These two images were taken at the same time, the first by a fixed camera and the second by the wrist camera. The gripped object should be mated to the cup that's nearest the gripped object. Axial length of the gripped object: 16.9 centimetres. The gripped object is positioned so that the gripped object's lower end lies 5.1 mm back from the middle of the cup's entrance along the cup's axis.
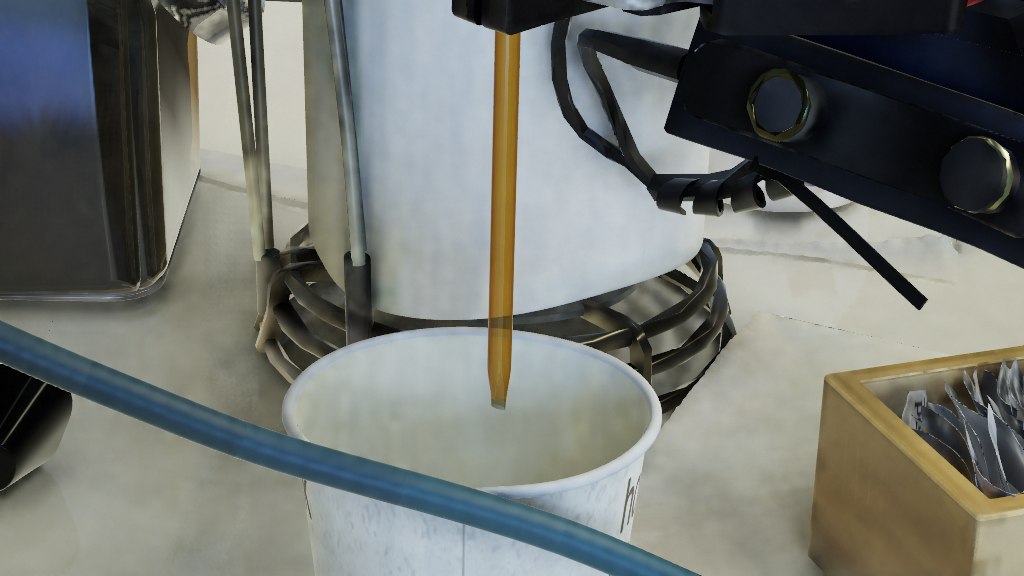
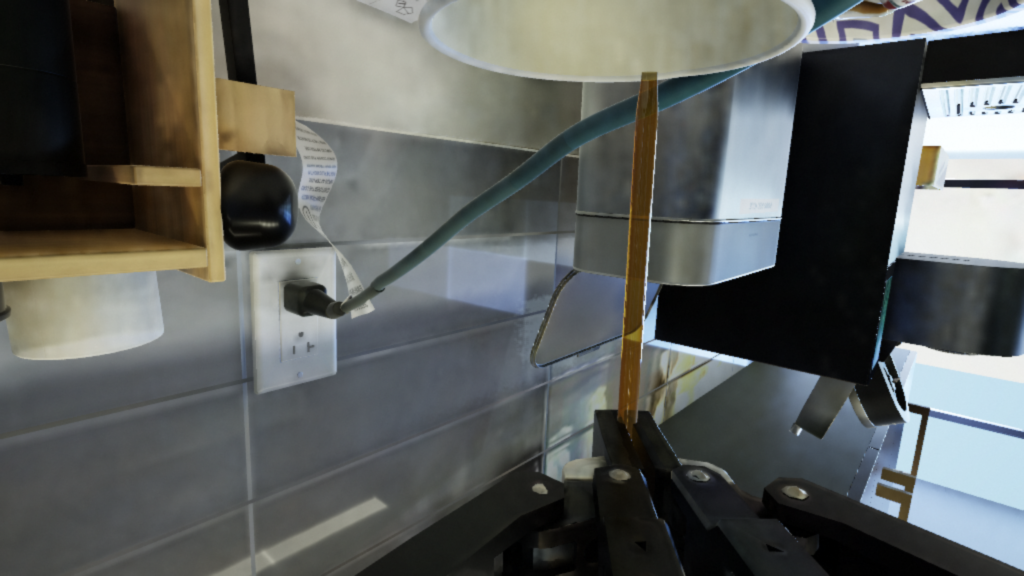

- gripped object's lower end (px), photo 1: [498, 407]
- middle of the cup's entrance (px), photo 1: [472, 404]
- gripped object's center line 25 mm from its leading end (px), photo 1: [500, 309]
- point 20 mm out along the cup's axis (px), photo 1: [473, 326]
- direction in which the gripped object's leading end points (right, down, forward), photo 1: [-0.02, 0.90, 0.43]
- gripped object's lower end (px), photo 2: [649, 72]
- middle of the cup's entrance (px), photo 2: [604, 44]
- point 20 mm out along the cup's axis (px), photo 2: [598, 129]
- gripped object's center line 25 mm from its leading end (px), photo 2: [643, 173]
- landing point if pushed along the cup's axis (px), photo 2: [651, 50]
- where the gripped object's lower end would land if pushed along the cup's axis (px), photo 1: [497, 427]
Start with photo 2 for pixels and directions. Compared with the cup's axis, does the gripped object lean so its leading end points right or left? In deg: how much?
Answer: 1 degree left
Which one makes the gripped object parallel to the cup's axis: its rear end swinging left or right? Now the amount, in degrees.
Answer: 1 degree left
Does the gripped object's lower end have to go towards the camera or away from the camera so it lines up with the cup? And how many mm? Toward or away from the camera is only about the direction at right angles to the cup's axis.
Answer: 6 mm towards
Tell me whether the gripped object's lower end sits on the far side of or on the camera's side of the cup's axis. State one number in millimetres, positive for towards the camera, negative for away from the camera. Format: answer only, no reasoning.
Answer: -6
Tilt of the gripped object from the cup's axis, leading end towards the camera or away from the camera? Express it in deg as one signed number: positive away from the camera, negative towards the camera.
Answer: -2
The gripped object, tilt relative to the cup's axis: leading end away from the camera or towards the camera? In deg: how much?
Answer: 2 degrees towards
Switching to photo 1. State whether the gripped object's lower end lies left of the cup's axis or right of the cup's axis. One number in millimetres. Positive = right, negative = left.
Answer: 6
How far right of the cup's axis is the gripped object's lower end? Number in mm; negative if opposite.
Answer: 6
